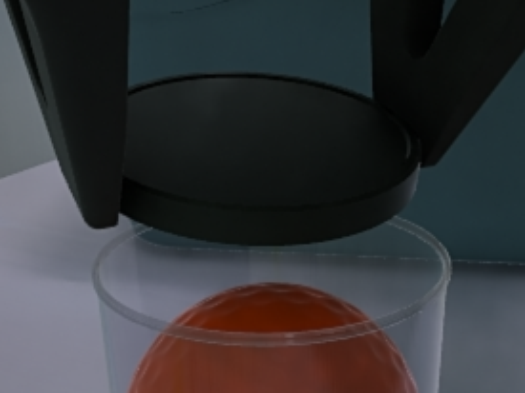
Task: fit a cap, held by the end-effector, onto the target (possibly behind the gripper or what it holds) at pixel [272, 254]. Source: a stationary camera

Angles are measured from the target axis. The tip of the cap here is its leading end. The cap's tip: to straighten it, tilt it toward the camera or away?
Toward, by 9°.
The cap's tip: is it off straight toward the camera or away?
Away, by 9°.
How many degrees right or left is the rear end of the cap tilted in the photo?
4° right.
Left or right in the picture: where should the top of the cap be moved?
Left
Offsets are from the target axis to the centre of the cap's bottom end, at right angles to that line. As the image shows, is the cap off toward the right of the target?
No
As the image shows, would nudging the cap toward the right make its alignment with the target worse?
No
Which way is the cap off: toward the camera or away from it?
Away from the camera, 16 mm.
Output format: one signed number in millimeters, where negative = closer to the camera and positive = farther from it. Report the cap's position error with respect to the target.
16
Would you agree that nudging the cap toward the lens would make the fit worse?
No
